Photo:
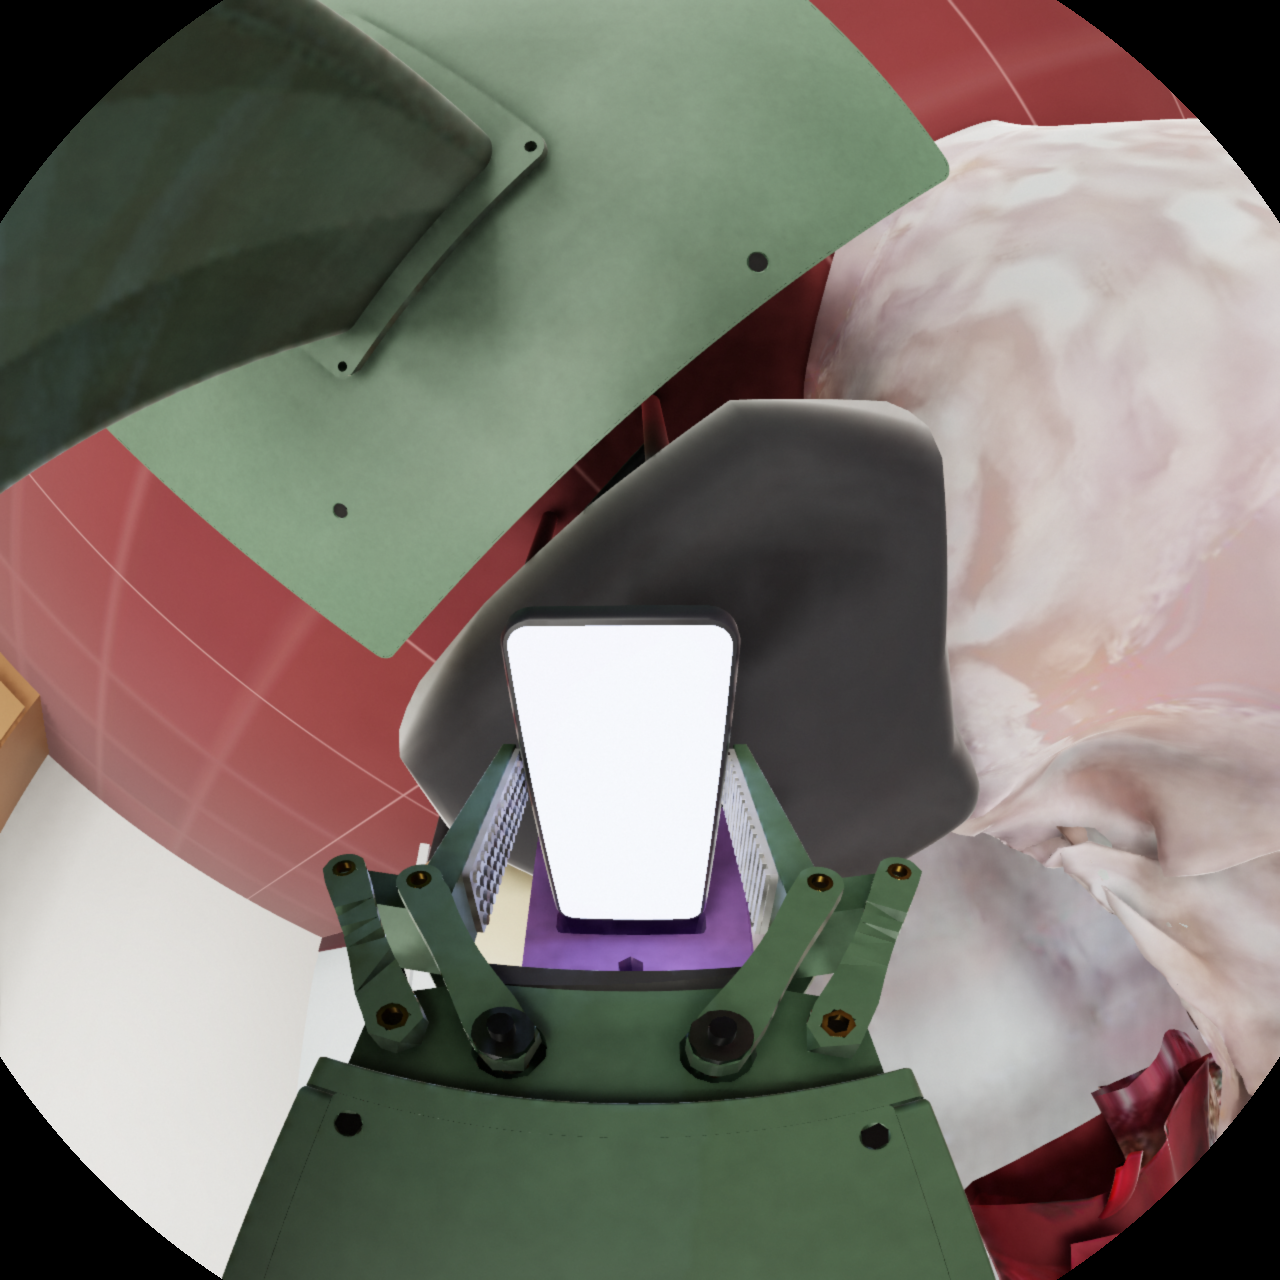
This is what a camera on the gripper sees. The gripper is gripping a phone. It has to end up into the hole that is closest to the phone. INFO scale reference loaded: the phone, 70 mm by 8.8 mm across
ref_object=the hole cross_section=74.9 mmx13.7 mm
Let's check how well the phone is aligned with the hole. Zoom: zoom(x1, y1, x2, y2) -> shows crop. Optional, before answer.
zoom(370, 590, 820, 1040)
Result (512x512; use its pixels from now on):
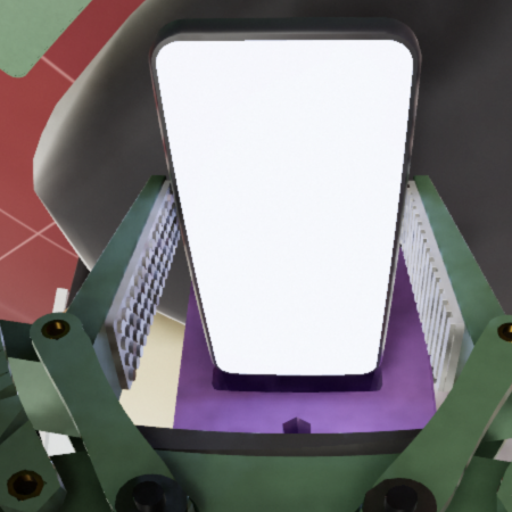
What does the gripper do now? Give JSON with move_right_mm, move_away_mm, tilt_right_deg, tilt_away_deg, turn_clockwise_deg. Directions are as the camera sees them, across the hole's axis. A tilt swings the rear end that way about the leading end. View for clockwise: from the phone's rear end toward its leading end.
{"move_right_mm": -0.2, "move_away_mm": 0.2, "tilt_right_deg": 0, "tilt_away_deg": -8, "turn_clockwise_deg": 0}
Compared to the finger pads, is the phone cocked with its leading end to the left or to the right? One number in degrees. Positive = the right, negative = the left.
1
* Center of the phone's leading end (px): x=297, y=369
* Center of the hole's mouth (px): x=297, y=378
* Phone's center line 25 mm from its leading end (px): x=295, y=338
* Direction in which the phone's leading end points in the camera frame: [0.01, 0.86, 0.50]
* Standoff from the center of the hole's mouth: 11.4 mm
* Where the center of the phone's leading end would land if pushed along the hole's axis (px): x=297, y=378
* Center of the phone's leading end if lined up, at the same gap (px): x=296, y=369
